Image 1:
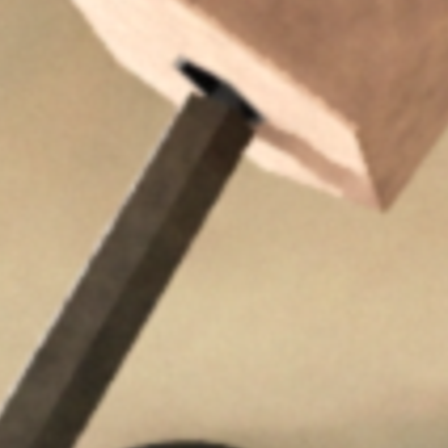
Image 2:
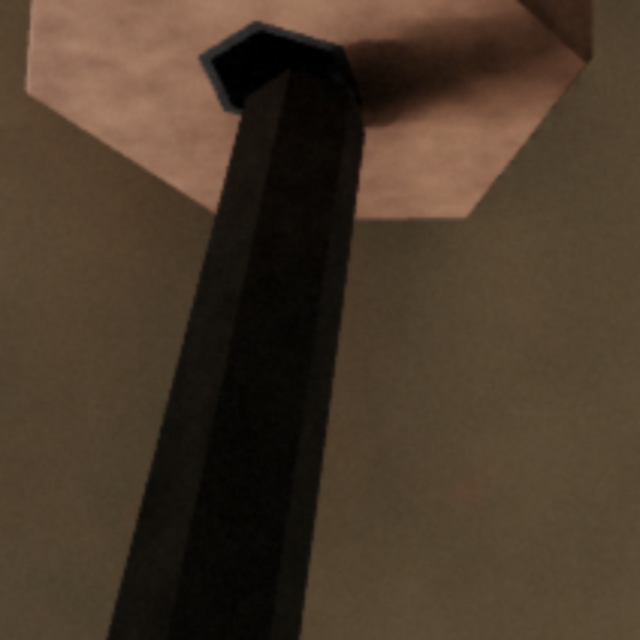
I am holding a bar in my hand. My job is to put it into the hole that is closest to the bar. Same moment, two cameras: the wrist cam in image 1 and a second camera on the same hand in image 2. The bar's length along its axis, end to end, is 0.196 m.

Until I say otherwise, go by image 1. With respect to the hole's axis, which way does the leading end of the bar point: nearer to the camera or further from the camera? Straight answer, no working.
Further
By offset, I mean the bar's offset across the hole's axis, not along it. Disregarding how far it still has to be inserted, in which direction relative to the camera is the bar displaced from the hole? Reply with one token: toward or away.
away
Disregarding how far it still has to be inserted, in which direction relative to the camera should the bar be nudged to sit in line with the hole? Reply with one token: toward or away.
toward
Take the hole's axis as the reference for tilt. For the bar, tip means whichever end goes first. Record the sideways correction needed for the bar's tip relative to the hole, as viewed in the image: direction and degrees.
Right, 5°
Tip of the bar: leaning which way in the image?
Left
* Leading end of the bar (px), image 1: (218, 117)
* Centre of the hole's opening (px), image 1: (218, 91)
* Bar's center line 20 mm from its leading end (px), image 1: (134, 260)
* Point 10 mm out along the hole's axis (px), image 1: (168, 162)
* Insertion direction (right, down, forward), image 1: [0.58, -0.82, 0.03]
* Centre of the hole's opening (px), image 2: (280, 80)
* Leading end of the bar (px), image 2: (305, 115)
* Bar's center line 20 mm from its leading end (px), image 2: (267, 312)
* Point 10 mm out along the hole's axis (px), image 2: (258, 181)
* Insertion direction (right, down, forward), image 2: [0.19, -0.79, 0.58]
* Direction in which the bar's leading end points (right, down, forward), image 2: [0.17, -0.68, 0.72]
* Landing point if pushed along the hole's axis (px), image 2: (309, 96)
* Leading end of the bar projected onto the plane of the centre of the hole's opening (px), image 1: (228, 104)
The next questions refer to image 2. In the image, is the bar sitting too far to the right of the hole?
Yes
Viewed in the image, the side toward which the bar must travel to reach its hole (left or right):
Left
